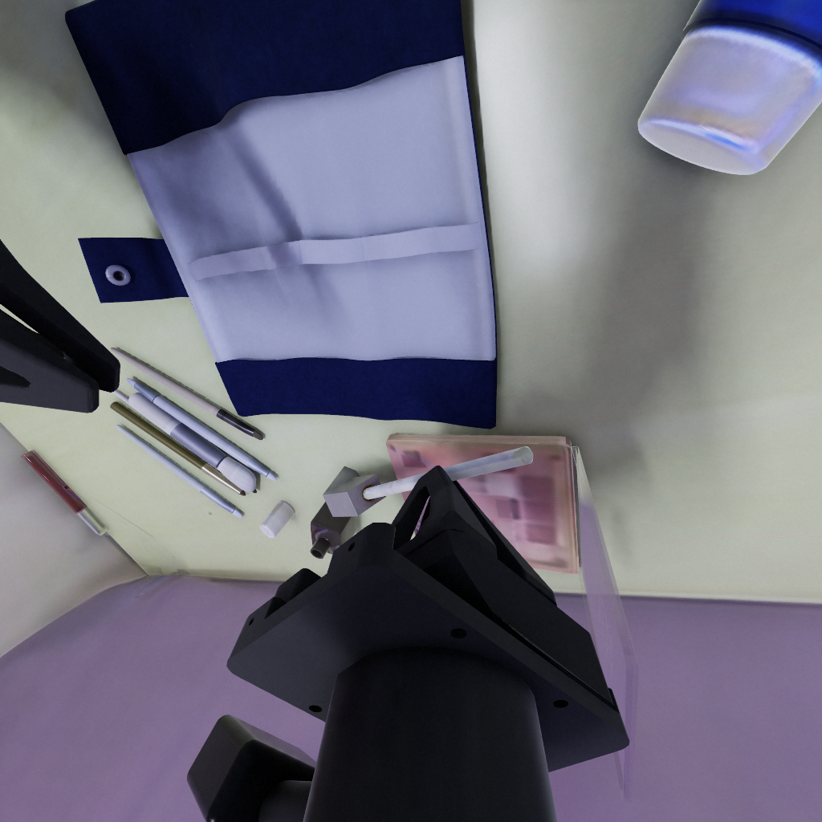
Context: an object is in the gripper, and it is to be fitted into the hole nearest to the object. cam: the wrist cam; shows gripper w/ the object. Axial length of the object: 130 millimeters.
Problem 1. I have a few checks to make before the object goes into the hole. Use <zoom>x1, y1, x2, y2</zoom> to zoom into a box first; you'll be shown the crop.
<zoom>340, 440, 440, 540</zoom>
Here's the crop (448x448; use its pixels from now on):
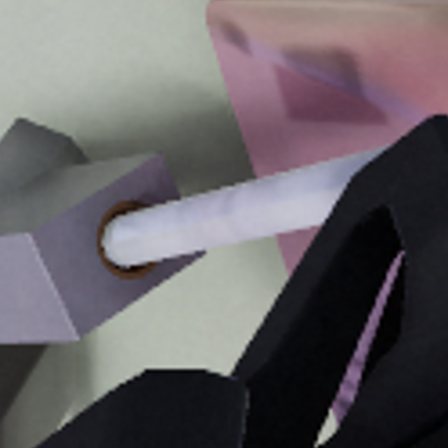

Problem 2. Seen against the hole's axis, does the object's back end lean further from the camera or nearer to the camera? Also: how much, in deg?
1° nearer

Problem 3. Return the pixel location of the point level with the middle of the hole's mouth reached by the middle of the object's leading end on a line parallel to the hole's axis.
(120, 241)

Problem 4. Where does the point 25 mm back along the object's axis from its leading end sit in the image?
(215, 219)

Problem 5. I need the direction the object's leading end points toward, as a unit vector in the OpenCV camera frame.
[-0.58, 0.28, 0.77]

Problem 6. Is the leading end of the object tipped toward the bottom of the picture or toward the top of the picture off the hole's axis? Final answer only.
down

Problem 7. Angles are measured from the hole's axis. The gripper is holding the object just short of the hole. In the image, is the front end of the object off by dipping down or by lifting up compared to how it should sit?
down

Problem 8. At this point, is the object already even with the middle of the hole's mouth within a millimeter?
yes

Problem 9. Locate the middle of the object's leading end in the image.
(121, 241)

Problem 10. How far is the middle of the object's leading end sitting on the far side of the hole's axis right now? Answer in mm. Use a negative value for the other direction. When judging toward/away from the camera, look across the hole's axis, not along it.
-1.8

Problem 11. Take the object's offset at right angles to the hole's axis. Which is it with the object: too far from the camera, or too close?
Too close to the camera, 1.8 mm.

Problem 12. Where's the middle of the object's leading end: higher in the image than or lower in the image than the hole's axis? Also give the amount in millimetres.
0.2 mm lower

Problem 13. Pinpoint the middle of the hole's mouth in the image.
(130, 239)

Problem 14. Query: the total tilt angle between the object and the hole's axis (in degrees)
4
